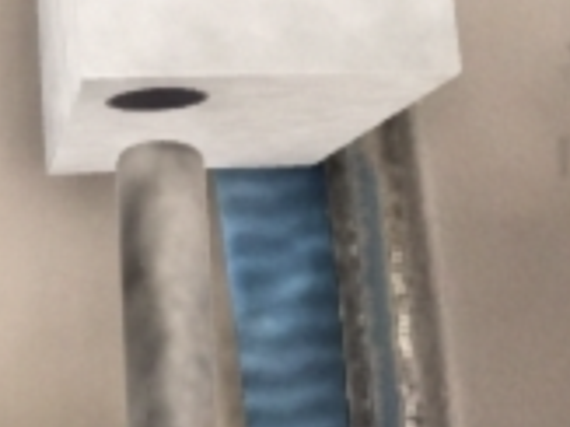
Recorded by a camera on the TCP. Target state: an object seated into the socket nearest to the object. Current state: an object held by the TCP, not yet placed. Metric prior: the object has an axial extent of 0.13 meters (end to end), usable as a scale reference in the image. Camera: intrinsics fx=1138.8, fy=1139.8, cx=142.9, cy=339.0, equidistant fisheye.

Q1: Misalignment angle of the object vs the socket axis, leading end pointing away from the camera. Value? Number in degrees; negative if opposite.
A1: +5
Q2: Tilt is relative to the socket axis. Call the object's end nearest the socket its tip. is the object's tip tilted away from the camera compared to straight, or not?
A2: yes
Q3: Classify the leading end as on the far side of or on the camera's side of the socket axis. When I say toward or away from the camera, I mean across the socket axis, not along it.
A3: Camera's side
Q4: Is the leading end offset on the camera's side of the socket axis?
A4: Yes
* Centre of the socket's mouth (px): [157, 99]
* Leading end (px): [159, 148]
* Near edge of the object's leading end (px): [158, 135]
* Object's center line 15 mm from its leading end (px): [166, 277]
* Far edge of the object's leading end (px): [159, 159]
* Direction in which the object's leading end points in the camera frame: [-0.06, -0.99, 0.11]
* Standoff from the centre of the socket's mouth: 7.6 mm
